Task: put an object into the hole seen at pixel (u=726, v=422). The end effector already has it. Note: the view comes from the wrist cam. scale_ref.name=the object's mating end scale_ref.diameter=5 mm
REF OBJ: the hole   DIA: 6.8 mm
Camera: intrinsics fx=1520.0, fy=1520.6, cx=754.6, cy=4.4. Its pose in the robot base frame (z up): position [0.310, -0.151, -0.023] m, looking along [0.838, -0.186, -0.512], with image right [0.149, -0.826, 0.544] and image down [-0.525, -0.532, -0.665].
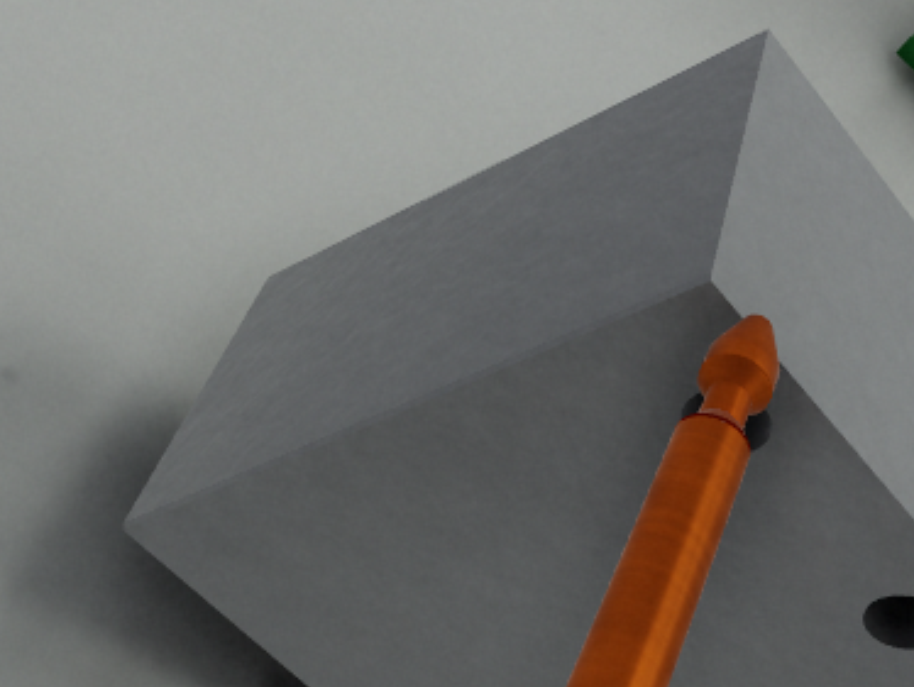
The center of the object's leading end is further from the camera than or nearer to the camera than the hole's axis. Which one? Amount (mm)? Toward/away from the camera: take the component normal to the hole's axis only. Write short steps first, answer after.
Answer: Leading end at (758, 324), hole at (726, 422)
Gap along the axis ≈ 1.6 mm
Pushed straight in, it lands at (761, 307)
Its miss has a component of 119.4 px nearer to the camera
Scale that way ≈ 9.86 px/mm
Offset = 119.4 / 9.86 = 12.1 mm
Answer: Nearer, 12.1 mm

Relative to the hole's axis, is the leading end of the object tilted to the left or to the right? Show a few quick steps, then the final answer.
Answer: Leading end at (758, 324)
20 mm back along its center line: (671, 548)
If it were straight, that would be at (712, 570)
The difference has a component of 44.4 px to the left
At about 17.39 px/mm, that's 44.4 / 17.39 = 2.6 mm
Its rear end leans asin(2.6 / 20) = 7° that way, so its leading end points to the right
Answer: Right

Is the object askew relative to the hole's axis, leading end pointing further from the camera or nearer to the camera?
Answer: Further

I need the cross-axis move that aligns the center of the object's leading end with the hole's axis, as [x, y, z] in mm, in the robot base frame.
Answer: [0.1, -4.3, -11.3]

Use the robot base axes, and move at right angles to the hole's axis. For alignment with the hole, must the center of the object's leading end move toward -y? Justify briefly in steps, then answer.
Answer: Move to the right ≈ -0.9 mm, along [0.01, -0.90, 0.43]
Move further from the camera ≈ 12.1 mm, along [0.01, -0.43, -0.90]
y: -0.9 × -0.9 + 12.1 × -0.43 = -4.4 mm
Answer: Yes

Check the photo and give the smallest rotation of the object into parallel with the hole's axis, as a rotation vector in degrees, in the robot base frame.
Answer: [0, 1, 8]

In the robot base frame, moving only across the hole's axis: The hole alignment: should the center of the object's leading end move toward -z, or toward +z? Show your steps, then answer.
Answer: Move to the right ≈ -0.9 mm, along [0.01, -0.90, 0.43]
Move further from the camera ≈ 12.1 mm, along [0.01, -0.43, -0.90]
z: -0.9 × 0.43 + 12.1 × -0.9 = -11.3 mm
Answer: -z

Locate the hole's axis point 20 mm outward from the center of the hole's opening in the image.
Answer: (678, 664)

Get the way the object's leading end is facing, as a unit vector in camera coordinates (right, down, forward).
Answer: [0.25, -0.47, 0.85]
